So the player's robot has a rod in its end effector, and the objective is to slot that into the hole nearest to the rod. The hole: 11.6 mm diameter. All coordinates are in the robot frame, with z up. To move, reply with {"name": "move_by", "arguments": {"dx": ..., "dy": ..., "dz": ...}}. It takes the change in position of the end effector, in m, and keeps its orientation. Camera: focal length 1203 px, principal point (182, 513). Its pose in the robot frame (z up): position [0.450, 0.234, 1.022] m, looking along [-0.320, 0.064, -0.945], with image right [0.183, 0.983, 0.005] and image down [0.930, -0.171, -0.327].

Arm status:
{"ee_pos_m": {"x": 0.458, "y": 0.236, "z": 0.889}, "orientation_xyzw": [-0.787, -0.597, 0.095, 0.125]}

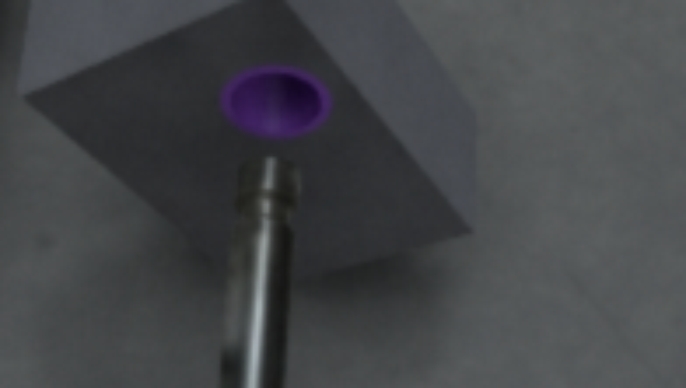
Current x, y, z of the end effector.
{"x": 0.458, "y": 0.236, "z": 0.889}
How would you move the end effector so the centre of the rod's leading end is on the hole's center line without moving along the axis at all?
{"name": "move_by", "arguments": {"dx": 0.000, "dy": 0.000, "dz": 0.000}}
